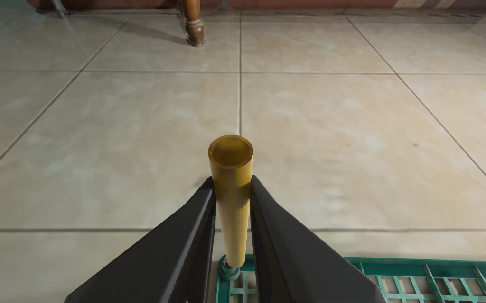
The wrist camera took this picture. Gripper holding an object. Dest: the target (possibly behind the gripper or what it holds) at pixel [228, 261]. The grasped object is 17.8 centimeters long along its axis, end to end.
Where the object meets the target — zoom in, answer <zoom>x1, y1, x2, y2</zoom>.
<zoom>180, 203, 280, 303</zoom>
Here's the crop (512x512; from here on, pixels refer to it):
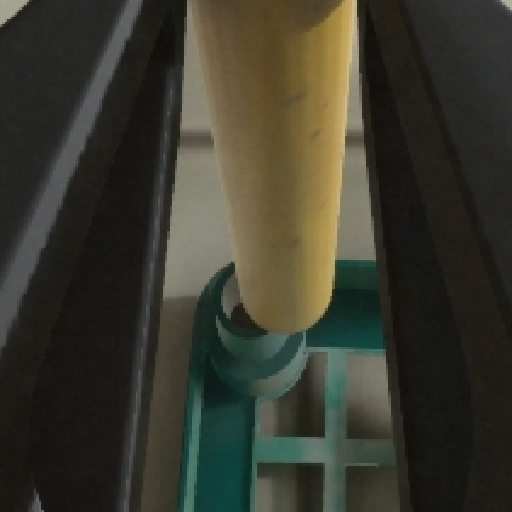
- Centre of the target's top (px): (250, 297)
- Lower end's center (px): (286, 282)
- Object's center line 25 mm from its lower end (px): (284, 248)
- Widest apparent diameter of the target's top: 81 px
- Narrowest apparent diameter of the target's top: 74 px
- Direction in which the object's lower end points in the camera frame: [-0.01, 0.64, 0.76]
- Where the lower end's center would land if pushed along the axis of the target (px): (286, 285)
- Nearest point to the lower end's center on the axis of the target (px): (249, 294)

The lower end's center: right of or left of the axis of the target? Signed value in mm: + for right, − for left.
7.5

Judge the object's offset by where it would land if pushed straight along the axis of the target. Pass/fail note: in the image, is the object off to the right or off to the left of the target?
Off to the right

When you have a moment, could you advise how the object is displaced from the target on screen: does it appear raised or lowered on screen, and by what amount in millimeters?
Raised, 2.3 mm

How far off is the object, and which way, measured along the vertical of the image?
2.3 mm toward the top

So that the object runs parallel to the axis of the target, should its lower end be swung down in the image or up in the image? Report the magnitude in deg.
0°

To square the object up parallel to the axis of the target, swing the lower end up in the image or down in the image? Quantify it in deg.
0°
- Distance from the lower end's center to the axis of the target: 7.9 mm
